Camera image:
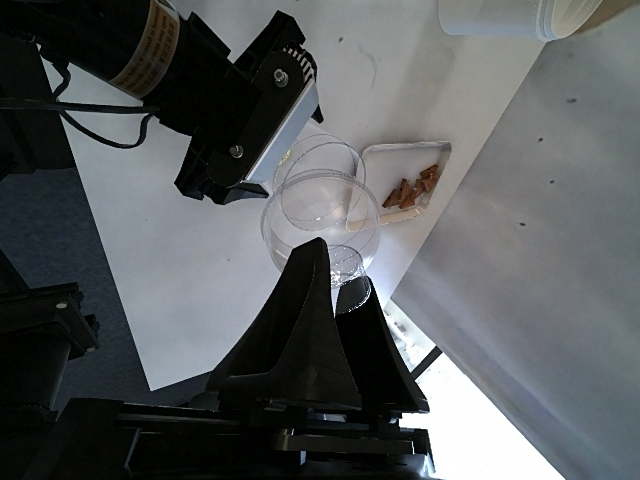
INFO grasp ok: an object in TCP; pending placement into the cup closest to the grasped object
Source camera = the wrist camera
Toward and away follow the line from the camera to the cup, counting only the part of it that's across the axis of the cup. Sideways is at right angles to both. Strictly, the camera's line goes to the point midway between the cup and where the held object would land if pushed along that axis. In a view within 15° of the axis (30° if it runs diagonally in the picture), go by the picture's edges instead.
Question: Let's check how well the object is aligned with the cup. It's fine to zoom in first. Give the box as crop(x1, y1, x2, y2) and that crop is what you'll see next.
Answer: crop(170, 100, 450, 380)
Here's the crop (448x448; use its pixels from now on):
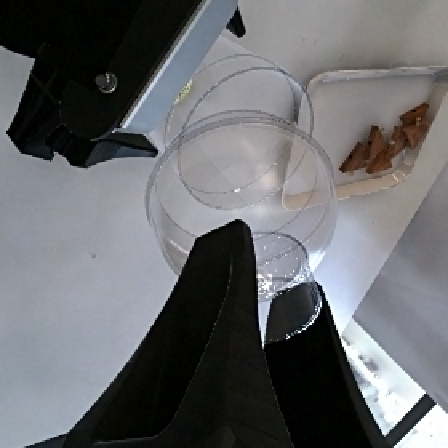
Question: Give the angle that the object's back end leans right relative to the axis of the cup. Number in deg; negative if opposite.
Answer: -17
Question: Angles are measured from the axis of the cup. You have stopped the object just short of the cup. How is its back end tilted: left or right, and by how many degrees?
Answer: Left, 17°
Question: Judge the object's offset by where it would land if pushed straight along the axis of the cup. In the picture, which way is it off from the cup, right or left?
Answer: left
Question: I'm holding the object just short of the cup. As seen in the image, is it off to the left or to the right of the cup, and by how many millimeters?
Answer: To the left, 18.5 mm
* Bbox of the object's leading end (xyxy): [155, 108, 317, 243]
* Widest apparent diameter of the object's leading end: 164 px
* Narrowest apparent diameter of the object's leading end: 132 px
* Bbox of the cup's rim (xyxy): [180, 70, 311, 206]
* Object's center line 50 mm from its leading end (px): (254,262)
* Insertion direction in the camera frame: [-0.46, -0.59, 0.67]
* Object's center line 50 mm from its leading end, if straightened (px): (295,251)
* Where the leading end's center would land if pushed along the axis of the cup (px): (214,159)
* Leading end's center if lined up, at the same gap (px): (276,170)
